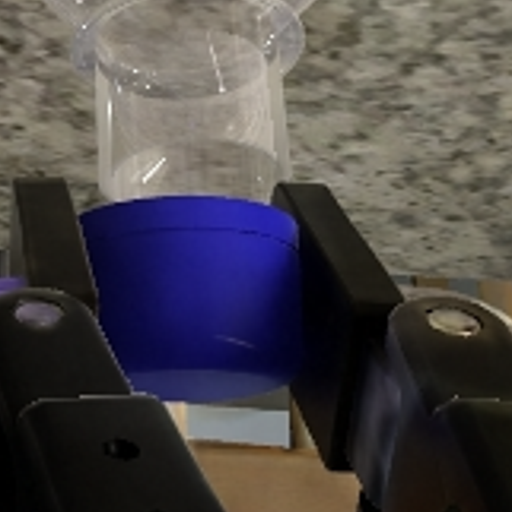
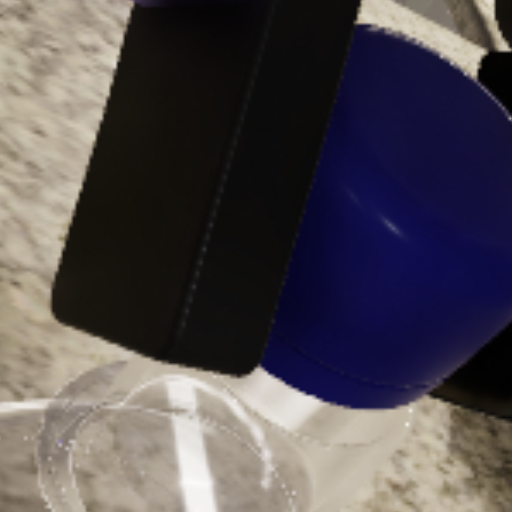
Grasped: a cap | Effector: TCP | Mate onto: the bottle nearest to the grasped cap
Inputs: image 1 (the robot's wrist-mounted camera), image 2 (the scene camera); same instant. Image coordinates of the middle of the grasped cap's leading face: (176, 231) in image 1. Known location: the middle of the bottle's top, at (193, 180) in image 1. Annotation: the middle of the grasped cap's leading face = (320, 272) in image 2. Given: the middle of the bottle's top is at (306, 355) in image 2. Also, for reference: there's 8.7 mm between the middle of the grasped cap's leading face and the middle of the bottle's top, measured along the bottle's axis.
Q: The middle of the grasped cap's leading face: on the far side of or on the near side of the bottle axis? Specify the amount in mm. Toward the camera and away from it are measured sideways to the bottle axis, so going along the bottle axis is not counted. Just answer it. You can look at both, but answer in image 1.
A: near side, 3 mm
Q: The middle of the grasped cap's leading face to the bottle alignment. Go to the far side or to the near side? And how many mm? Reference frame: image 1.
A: far side, 3 mm
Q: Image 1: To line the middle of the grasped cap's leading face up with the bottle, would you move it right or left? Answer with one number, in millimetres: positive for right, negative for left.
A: 3
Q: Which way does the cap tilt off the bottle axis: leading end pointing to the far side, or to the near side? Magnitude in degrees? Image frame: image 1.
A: near side, 8 degrees
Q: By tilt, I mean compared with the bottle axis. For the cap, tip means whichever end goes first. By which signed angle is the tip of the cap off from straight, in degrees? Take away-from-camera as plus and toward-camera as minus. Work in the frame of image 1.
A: -8°
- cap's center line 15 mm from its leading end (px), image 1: (181, 347)
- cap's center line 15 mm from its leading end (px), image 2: (419, 177)
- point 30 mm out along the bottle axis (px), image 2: (488, 137)
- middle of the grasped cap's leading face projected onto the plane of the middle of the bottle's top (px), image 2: (271, 332)
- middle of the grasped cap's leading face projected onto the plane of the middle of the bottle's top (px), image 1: (172, 171)
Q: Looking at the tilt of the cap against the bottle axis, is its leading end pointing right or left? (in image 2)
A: left
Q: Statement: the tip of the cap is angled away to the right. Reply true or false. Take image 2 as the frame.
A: false
